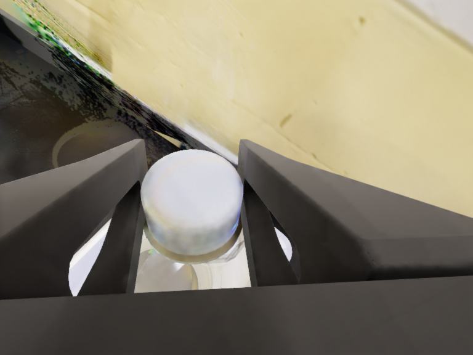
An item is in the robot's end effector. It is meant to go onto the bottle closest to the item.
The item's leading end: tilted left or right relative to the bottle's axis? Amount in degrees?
12.4 degrees right

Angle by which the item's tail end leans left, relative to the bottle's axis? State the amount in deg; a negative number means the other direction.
+12.4

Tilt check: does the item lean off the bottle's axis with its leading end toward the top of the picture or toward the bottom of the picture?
Down

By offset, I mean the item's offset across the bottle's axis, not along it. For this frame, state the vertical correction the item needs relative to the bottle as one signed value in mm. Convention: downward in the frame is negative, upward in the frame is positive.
+4.8 mm

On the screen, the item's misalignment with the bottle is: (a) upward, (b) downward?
(b) downward

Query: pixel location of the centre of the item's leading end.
[193, 217]

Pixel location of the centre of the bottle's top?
[222, 229]

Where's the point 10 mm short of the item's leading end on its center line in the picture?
[193, 200]

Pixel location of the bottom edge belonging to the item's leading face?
[190, 264]

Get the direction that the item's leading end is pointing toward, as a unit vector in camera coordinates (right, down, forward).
[-0.08, 0.63, 0.77]

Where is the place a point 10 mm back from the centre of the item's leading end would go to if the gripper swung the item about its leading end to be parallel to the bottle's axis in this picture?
[200, 208]

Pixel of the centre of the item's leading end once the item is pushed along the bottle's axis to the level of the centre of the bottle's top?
[180, 237]

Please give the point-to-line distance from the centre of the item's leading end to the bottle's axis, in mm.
18.3
